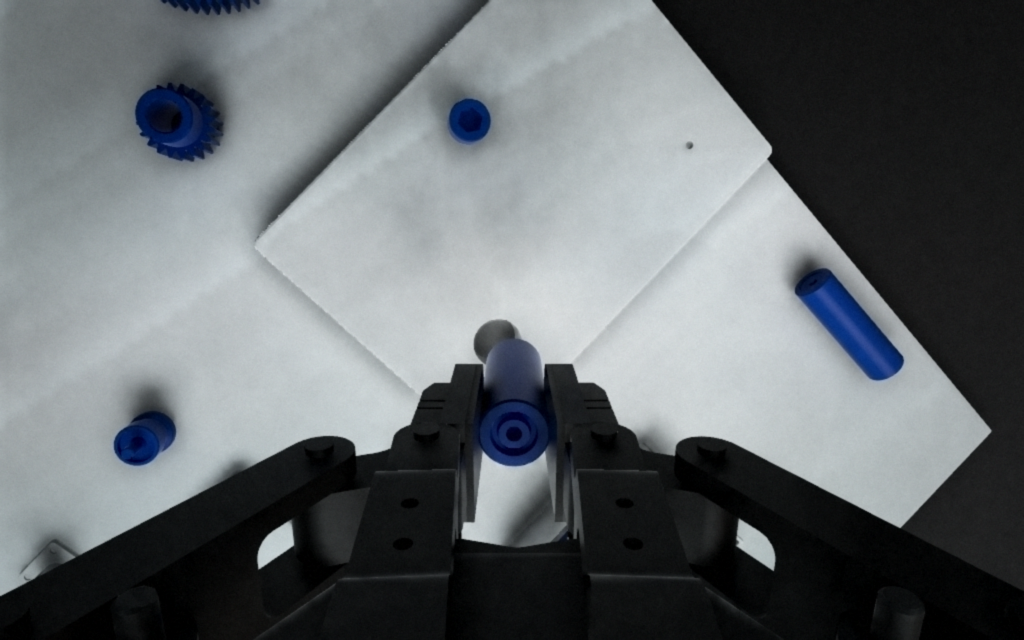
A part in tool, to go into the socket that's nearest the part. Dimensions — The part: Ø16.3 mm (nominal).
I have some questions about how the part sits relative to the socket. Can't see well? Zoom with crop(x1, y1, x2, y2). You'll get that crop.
crop(420, 260, 610, 450)
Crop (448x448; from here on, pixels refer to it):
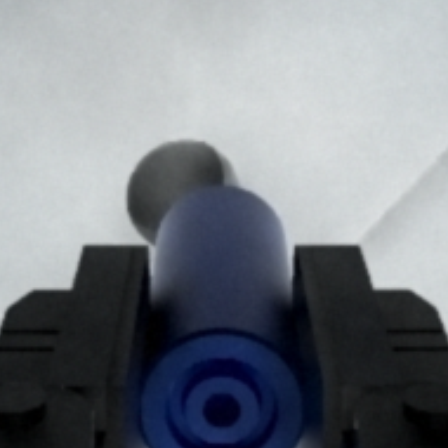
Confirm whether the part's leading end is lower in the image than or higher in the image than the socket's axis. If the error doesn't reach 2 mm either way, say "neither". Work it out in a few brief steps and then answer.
Leading end at (221, 246), socket at (183, 196)
Gap along the axis ≈ 33.9 mm
Pushed straight in, it lands at (180, 197)
Its miss has a component of 0.6 px down in the image
Scale that way ≈ 6.69 px/mm
Offset = 0.6 / 6.69 = 0.1 mm
Final answer: neither
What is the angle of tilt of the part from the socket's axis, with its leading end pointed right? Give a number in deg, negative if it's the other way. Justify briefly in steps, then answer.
Leading end at (221, 246)
30 mm back along its center line: (221, 336)
If it were straight, that would be at (271, 306)
The difference has a component of 48.5 px left
At about 9.26 px/mm, that's 48.5 / 9.26 = 5.2 mm
Its back end leans asin(5.2 / 30) = 10° that way, so its leading end points right
Final answer: 10
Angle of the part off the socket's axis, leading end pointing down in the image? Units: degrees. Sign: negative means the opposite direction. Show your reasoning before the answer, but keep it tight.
Leading end at (221, 246)
30 mm back along its center line: (221, 336)
If it were straight, that would be at (271, 306)
The difference has a component of 28.8 px down in the image
At about 9.15 px/mm, that's 28.8 / 9.15 = 3.1 mm
Its back end leans asin(3.1 / 30) = 6° that way, so its leading end points up in the image
Final answer: -6
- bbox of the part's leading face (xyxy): [156, 184, 286, 307]
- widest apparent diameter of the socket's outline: 115 px
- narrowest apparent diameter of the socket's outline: 110 px
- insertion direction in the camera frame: [-0.17, -0.15, 0.97]
